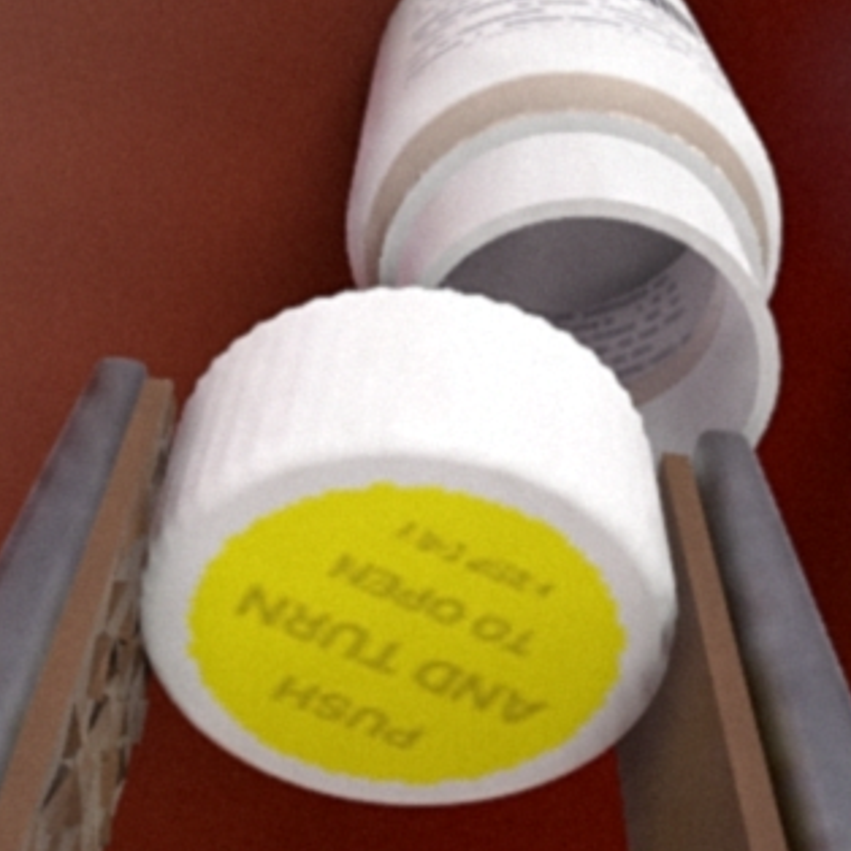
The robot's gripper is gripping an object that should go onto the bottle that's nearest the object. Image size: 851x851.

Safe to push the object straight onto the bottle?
Not yet. Tilt the object's tail end 8° closer to the camera, pivoting on its leading end. Shift the object 13.8 mm right and 6.1 mm closer to the camera. Then slide it straight on.
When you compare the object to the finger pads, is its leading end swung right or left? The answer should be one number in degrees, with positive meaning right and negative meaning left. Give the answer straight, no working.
0
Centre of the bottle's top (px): [582, 374]
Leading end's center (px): [411, 478]
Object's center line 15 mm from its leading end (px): [404, 645]
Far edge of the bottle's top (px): [584, 537]
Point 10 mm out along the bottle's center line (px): [593, 452]
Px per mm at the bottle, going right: 12.6
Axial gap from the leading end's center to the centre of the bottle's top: 4.7 mm
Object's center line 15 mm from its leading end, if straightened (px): [402, 621]
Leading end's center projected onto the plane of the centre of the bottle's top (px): [413, 442]
